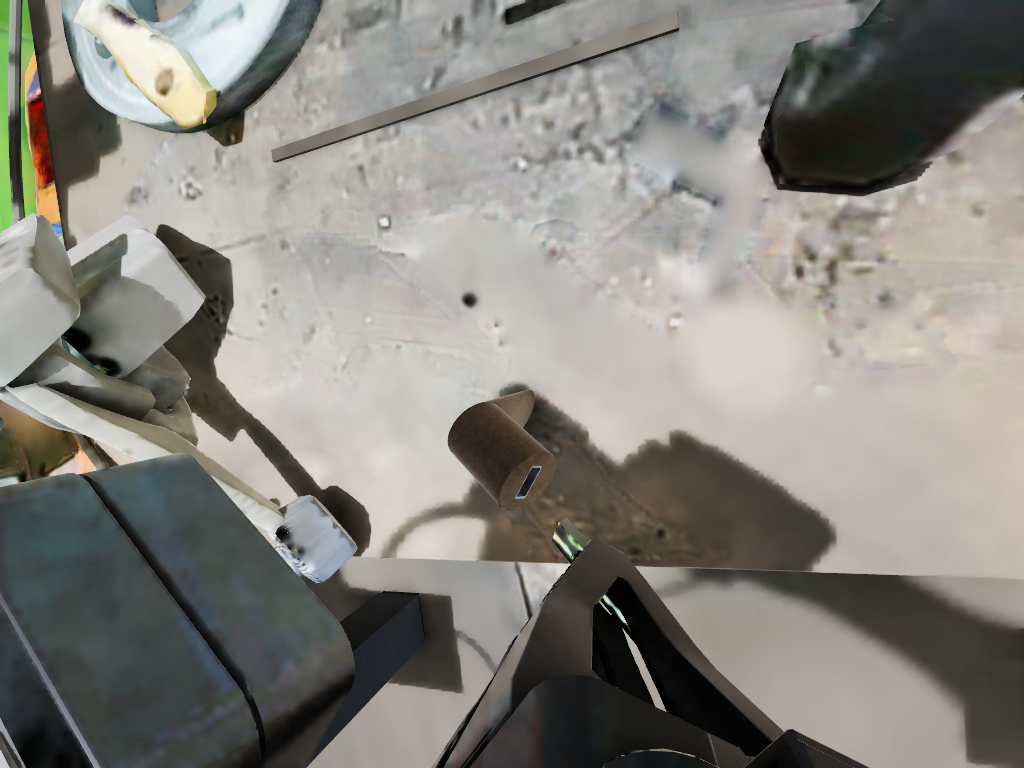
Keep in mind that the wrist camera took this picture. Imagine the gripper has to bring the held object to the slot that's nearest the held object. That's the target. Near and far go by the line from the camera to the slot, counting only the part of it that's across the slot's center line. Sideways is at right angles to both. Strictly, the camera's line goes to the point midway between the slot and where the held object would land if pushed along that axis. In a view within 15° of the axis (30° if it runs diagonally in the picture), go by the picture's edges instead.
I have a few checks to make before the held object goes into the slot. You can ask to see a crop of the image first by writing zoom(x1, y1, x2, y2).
zoom(470, 440, 600, 570)
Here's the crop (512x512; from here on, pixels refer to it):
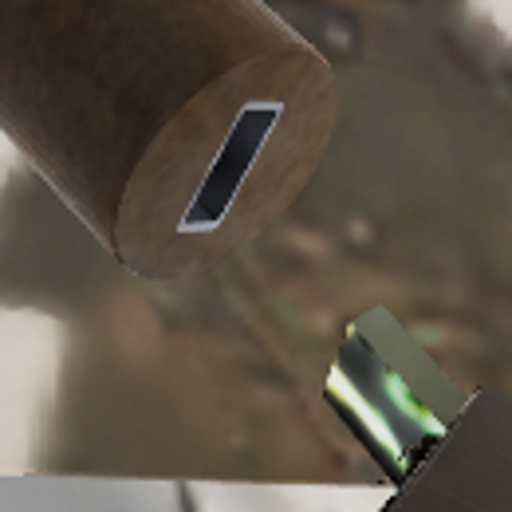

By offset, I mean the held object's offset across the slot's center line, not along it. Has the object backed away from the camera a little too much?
Yes

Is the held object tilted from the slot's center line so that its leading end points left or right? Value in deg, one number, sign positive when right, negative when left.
4

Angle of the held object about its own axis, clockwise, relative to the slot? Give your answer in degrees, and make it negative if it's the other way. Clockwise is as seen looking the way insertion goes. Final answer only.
-26

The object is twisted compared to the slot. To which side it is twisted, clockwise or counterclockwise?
Counterclockwise

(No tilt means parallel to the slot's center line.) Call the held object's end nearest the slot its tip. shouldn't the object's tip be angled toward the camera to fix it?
no

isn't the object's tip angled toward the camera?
yes
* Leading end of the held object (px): (351, 349)
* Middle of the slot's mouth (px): (230, 167)
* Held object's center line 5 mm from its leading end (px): (393, 399)
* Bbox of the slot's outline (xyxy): [182, 110, 279, 223]
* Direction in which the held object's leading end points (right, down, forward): [-0.59, -0.58, 0.56]
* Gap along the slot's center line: 17.8 mm
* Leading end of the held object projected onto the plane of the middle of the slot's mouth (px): (209, 203)
